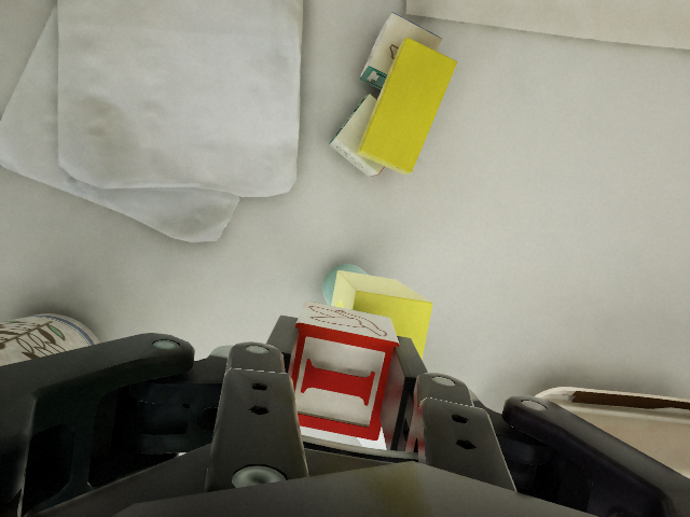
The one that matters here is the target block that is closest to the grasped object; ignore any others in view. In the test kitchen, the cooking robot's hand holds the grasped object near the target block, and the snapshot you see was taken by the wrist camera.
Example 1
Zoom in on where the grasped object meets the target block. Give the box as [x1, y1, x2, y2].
[170, 150, 520, 500]
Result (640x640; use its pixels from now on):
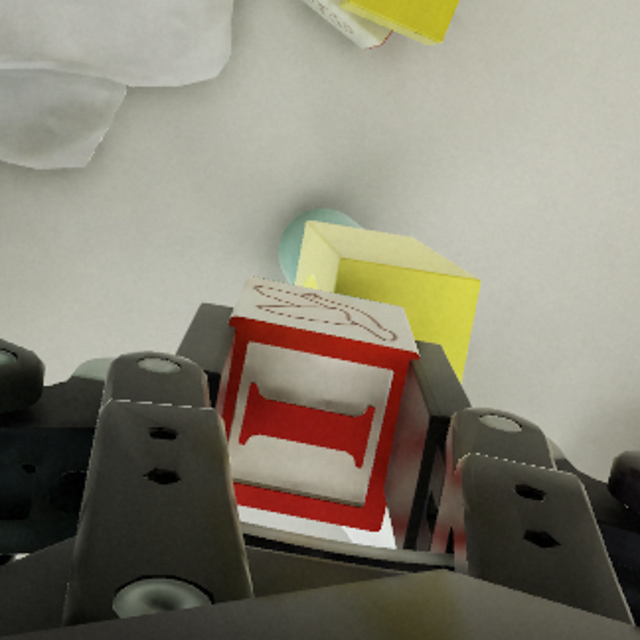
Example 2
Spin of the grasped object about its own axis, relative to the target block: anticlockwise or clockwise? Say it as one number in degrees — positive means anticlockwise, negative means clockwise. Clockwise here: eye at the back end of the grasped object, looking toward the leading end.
-1
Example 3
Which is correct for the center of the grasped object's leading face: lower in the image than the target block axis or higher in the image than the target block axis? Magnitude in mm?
2 mm lower
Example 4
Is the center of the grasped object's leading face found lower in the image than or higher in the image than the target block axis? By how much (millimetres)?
2 mm lower
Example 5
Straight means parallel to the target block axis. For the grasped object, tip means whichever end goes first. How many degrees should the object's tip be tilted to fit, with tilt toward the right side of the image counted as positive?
-8°
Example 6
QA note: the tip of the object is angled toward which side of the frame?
Right
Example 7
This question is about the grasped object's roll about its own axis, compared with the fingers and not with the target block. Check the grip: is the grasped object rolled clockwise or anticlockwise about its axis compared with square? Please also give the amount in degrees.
1° clockwise
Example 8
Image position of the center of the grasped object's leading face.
[309, 367]
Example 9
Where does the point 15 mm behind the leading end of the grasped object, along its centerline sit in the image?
[308, 394]
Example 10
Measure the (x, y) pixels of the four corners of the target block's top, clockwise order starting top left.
[340, 256], [483, 279], [455, 421], [313, 401]
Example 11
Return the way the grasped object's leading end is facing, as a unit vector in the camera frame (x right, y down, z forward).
[0.01, -0.13, 0.99]
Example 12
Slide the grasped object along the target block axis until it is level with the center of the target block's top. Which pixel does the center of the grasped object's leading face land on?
[302, 351]
